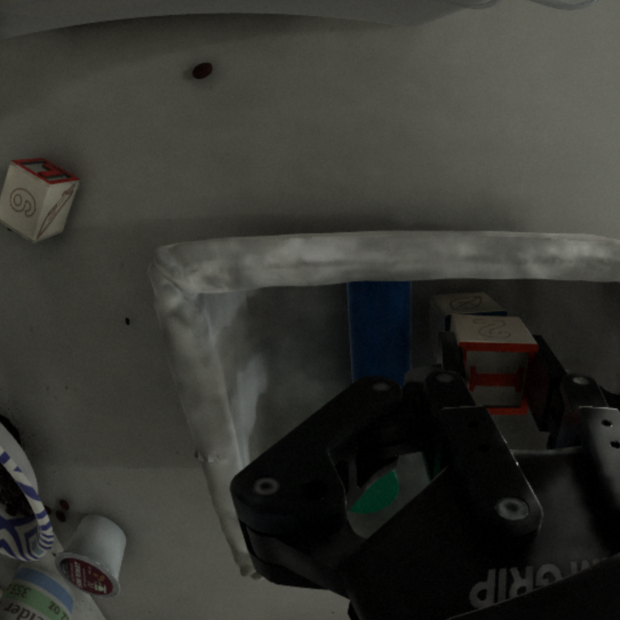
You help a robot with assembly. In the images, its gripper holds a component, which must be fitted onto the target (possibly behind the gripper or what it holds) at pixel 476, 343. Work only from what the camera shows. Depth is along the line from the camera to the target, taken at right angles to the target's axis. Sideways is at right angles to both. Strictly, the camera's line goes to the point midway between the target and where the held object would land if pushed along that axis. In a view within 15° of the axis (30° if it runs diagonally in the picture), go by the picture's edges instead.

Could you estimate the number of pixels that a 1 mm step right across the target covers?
2.2
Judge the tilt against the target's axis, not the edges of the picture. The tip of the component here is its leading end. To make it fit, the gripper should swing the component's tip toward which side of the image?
Left
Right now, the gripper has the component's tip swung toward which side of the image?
Right
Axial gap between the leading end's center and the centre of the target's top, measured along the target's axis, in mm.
14.1 mm
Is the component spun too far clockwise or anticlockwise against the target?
clockwise
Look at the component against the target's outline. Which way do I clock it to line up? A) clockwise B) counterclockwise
B
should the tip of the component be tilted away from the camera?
no
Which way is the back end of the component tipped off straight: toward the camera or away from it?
The back end is tipped toward the camera.
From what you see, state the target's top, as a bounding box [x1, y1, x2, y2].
[444, 310, 508, 375]
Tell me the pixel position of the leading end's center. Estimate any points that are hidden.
[482, 348]
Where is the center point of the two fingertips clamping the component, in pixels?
[487, 356]
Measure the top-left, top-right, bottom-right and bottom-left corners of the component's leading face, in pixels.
[451, 314], [520, 316], [511, 379], [446, 378]
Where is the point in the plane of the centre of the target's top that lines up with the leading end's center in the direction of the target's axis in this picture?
[472, 335]
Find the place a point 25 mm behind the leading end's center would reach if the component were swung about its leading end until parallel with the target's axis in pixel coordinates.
[505, 375]
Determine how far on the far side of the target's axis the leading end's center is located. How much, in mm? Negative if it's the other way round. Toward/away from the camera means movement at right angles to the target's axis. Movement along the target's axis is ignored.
-4.3
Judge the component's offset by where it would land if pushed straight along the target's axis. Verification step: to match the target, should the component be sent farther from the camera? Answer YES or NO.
YES
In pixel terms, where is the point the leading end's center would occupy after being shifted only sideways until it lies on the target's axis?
[486, 356]
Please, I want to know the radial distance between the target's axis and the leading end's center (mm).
4.4 mm
